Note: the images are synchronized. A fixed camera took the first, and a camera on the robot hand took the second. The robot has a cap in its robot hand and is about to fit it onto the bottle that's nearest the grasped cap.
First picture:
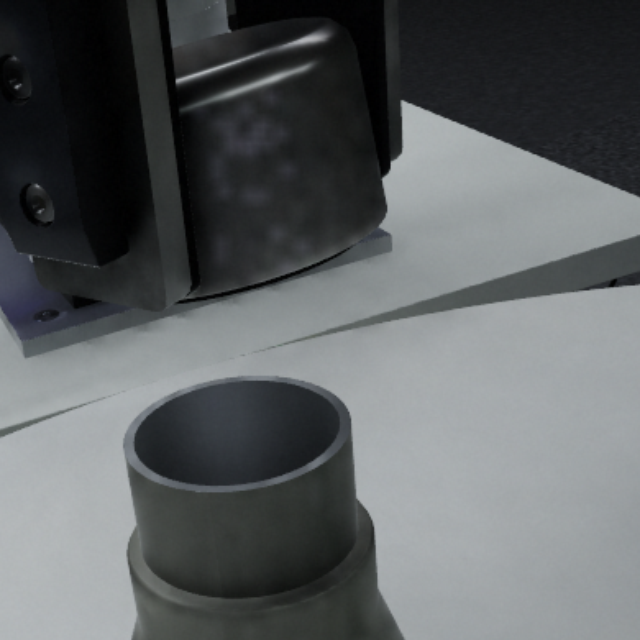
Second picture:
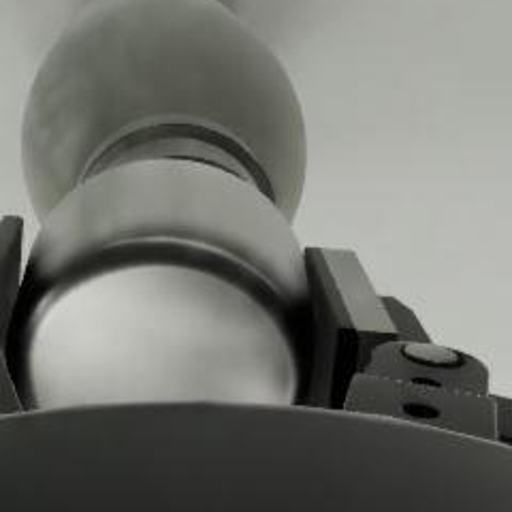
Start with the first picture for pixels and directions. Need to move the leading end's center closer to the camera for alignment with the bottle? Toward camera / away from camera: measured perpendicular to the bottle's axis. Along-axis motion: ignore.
Yes
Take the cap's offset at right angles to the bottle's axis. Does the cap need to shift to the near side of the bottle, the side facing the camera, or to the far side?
near
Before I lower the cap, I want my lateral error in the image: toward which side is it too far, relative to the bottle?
The right.
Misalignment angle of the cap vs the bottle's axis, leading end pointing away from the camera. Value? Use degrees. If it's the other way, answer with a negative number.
-8
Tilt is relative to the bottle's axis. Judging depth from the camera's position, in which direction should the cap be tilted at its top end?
Toward the camera's position
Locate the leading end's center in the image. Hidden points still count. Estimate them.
(238, 256)
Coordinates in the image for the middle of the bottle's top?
(235, 429)
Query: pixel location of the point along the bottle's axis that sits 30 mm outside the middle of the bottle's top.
(210, 230)
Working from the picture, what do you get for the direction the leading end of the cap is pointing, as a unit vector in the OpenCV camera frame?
[0.29, 0.89, 0.36]
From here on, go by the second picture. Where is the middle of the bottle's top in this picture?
(178, 253)
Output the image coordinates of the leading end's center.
(167, 284)
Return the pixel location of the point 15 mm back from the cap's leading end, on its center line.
(164, 336)
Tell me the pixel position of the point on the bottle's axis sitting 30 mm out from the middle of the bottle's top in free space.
(185, 308)
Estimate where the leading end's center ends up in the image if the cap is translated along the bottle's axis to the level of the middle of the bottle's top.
(163, 240)
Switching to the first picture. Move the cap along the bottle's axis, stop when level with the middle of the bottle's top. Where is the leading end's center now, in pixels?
(257, 423)
